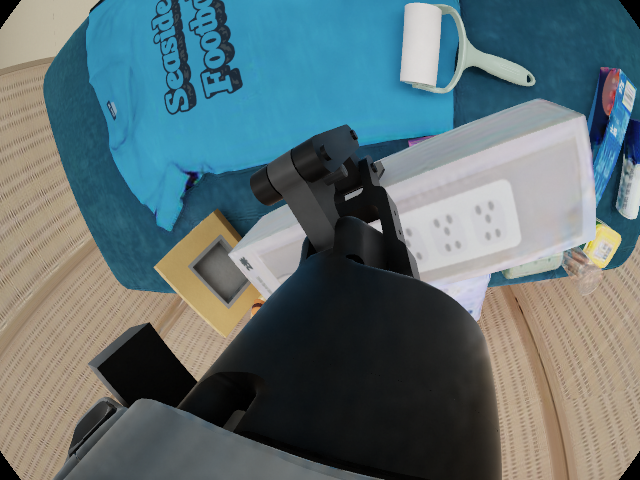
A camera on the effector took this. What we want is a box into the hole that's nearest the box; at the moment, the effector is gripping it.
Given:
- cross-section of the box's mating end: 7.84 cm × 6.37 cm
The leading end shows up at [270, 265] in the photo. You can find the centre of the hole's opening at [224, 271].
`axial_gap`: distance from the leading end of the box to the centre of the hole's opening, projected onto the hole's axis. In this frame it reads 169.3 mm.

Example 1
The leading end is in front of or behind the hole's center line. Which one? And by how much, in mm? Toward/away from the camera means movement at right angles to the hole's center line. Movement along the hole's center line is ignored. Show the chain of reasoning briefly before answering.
Leading end at [270, 265], hole at [224, 271]
Gap along the axis ≈ 169.3 mm
Pushed straight in, it lands at [215, 273]
Its miss has a component of 8.5 px toward the viewer
Scale that way ≈ 0.6 px/mm
Offset = 8.5 / 0.6 = 14.2 mm
Final answer: In front, 14.2 mm

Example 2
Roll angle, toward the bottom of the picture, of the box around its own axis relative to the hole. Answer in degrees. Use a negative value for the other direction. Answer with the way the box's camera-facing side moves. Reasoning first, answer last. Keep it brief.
Across its leading end, its midline runs from [245, 234] to [292, 292]
Matched to the hole, that would run from [245, 234] to [293, 292]
So it's rolled about 1° toward the top of the picture
Final answer: -1

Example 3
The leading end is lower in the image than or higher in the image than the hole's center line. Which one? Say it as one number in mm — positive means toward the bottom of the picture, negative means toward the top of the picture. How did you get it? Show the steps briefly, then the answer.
Leading end at [270, 265], hole at [224, 271]
Gap along the axis ≈ 169.3 mm
Pushed straight in, it lands at [215, 273]
Its miss has a component of 0.8 px toward the bottom of the picture
Scale that way ≈ 0.65 px/mm
Offset = 0.8 / 0.65 = 1.2 mm
Final answer: 1.2

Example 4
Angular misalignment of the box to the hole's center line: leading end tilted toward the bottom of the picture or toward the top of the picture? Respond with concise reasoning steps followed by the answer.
Leading end at [270, 265]
50 mm back along its center line: [309, 252]
If it were straight, that would be at [300, 259]
The difference has a component of 5.9 px toward the top of the picture
At about 1.19 px/mm, that's 5.9 / 1.19 = 5.0 mm
Its rear end leans asin(5.0 / 50) = 6° that way, so its leading end points toward the bottom of the picture
Final answer: Down

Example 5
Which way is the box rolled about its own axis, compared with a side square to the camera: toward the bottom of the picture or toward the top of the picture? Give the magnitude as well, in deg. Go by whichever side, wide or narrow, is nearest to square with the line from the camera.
Down, 28°

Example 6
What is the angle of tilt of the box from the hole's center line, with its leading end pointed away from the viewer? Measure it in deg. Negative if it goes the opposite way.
-14

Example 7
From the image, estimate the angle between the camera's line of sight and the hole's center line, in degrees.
20°

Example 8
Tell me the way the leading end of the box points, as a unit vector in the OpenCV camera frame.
[-0.78, 0.27, 0.56]
